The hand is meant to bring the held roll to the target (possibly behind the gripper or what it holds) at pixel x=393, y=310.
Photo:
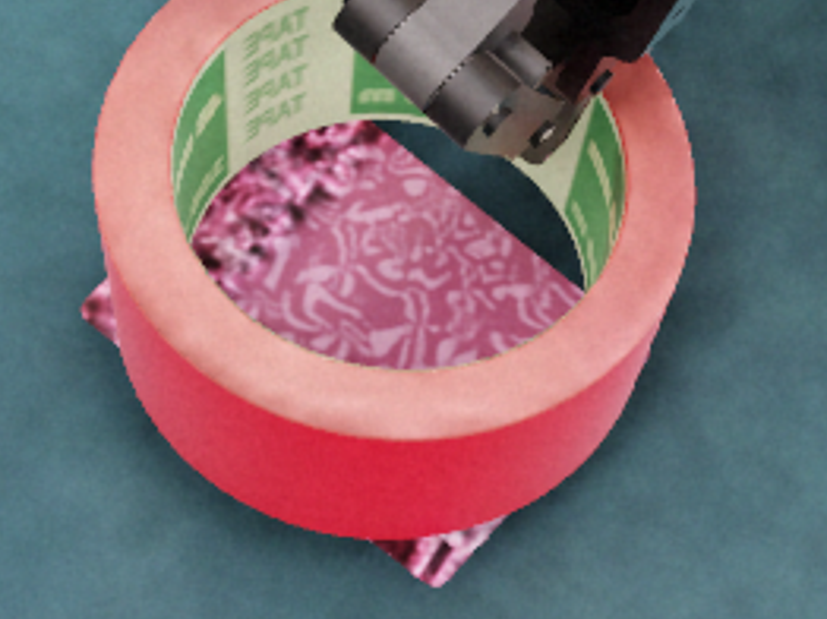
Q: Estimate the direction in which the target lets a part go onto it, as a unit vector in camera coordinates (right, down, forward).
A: [-0.23, 0.43, 0.87]
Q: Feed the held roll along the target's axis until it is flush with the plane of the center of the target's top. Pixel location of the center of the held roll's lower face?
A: (387, 298)
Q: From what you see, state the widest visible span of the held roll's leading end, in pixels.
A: 533 px
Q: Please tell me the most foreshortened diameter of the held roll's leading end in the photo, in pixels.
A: 469 px
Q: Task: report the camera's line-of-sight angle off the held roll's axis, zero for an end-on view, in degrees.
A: 26 degrees
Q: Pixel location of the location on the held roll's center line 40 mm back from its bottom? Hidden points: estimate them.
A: (401, 188)
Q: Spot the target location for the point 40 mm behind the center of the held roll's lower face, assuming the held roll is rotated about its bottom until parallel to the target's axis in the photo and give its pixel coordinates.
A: (405, 189)
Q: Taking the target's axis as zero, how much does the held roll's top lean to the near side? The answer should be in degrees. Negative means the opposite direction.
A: 0
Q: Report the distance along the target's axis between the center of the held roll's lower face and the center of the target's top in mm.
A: 3.2 mm
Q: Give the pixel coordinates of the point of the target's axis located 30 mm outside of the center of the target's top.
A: (405, 238)
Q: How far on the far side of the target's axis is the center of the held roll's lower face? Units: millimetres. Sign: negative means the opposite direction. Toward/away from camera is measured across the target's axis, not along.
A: +2.5
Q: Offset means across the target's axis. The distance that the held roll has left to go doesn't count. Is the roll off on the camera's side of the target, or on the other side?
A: the other side
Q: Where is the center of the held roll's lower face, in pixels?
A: (389, 290)
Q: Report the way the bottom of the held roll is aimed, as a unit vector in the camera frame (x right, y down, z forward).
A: [-0.22, 0.44, 0.87]
